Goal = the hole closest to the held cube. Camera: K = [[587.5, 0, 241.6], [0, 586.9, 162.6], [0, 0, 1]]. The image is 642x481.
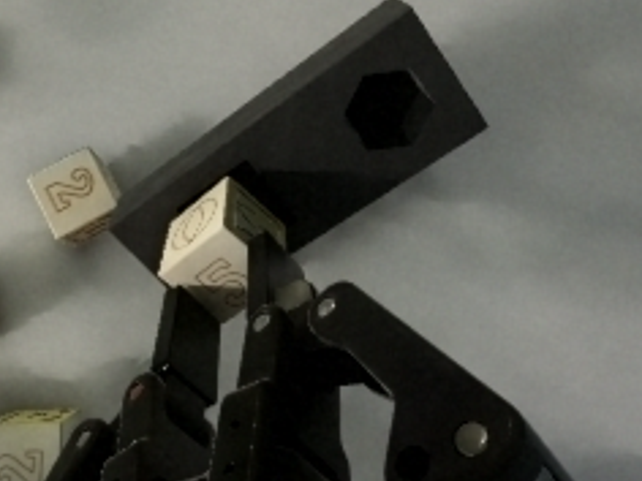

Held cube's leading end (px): [227, 224]
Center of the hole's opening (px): [237, 215]
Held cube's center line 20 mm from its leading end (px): [224, 258]
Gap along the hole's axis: 0.0031 m
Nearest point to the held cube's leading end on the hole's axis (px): [237, 219]
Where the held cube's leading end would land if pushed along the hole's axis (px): [228, 220]

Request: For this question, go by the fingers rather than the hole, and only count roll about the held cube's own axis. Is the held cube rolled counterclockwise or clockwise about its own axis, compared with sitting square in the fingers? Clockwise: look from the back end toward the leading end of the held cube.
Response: Counterclockwise

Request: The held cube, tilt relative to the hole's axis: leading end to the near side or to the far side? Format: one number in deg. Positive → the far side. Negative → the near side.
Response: -5

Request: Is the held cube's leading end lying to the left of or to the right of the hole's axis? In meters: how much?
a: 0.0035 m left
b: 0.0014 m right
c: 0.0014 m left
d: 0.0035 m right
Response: a

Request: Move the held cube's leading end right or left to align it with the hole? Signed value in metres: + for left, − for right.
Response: -0.0035

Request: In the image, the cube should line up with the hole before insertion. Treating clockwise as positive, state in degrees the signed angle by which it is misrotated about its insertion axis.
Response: -6°

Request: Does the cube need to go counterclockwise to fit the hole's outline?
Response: No

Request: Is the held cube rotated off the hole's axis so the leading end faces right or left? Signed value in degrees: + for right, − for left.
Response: +3

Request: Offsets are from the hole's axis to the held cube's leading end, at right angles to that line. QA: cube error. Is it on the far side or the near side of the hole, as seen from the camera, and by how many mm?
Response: Far side, 2.1 mm

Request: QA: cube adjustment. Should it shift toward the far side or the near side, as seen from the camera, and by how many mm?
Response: Near side, 2.1 mm
